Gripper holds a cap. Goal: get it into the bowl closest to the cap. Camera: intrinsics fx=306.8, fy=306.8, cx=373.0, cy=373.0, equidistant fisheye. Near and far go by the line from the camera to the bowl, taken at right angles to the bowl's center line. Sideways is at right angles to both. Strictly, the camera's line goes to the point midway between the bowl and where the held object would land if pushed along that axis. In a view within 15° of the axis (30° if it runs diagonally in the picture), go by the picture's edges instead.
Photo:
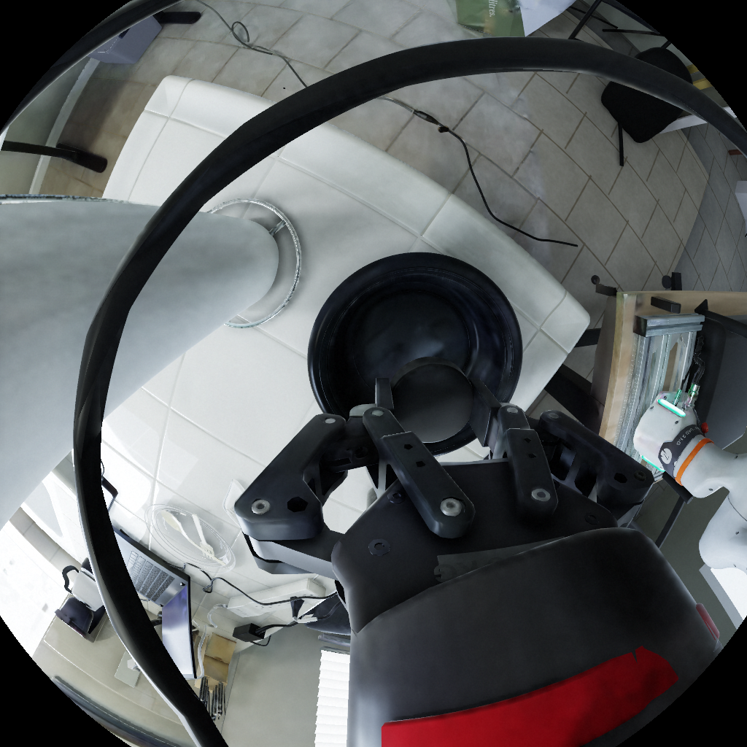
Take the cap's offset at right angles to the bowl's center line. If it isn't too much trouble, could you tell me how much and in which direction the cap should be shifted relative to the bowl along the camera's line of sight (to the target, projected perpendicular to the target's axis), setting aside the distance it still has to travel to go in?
15.3 mm away from the camera
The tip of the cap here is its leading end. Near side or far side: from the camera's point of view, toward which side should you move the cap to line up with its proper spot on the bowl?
Far side
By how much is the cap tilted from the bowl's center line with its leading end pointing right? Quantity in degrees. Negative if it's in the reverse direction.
0
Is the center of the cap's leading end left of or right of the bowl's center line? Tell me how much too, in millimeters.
Left, 1.1 mm
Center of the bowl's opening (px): [420, 368]
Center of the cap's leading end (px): [428, 395]
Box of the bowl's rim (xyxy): [322, 269, 509, 449]
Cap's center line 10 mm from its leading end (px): [431, 404]
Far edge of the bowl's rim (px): [447, 442]
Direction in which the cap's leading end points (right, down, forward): [0.00, -0.37, 0.93]
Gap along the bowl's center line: 76.9 mm
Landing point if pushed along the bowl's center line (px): [412, 352]
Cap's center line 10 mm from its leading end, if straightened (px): [431, 404]
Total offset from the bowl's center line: 15.4 mm
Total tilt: 0 degrees
